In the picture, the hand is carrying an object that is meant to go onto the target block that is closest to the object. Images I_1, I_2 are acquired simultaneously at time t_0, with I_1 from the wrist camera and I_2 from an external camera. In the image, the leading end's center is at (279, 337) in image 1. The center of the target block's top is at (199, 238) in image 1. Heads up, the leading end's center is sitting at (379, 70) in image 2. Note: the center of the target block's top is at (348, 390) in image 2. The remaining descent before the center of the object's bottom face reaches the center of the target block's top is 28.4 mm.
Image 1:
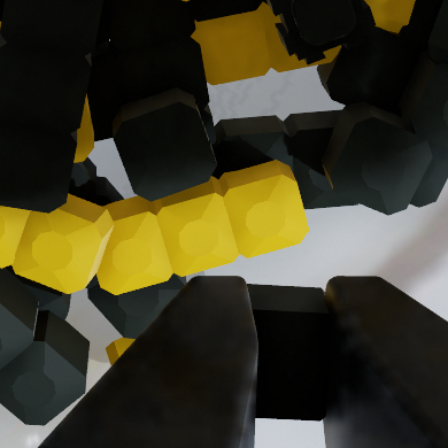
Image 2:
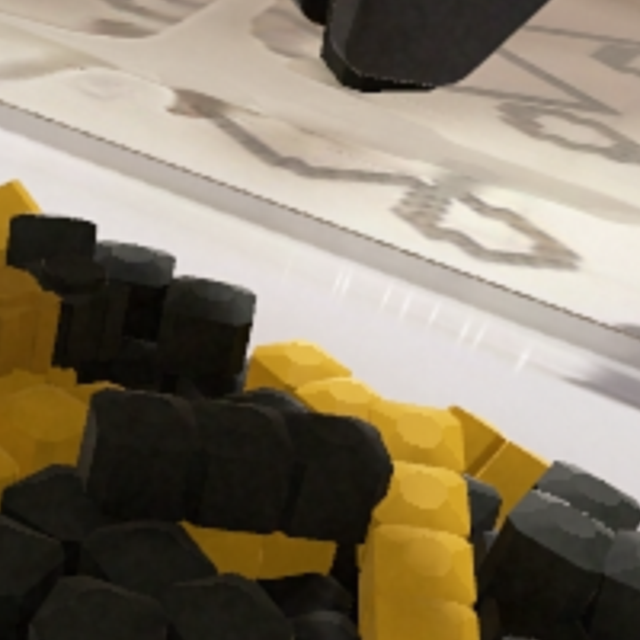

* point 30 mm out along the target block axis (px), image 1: (228, 365)
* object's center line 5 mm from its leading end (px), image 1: (285, 359)
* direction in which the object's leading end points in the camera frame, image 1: [-0.04, -0.21, 0.98]
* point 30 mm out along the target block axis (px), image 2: (421, 72)
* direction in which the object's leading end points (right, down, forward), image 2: [-0.08, 0.88, 0.46]
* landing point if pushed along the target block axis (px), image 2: (314, 367)
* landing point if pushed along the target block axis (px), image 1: (242, 221)
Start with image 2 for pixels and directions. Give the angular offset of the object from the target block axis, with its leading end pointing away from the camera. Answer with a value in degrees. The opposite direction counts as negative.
4
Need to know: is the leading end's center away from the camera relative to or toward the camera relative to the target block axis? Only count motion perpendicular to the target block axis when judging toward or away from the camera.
away
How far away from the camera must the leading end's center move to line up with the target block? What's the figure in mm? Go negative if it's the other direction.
-2.9
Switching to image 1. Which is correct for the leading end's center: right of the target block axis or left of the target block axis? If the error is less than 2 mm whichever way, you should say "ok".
right
